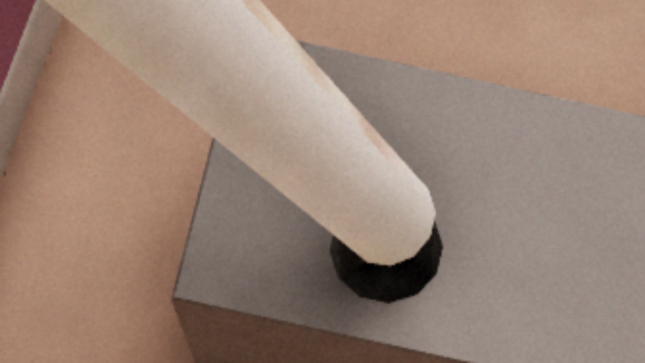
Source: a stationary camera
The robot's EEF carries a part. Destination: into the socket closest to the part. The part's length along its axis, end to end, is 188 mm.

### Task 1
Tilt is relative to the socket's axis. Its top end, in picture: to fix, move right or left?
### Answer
right
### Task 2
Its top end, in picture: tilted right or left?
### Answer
left
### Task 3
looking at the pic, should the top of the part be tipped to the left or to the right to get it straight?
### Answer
right
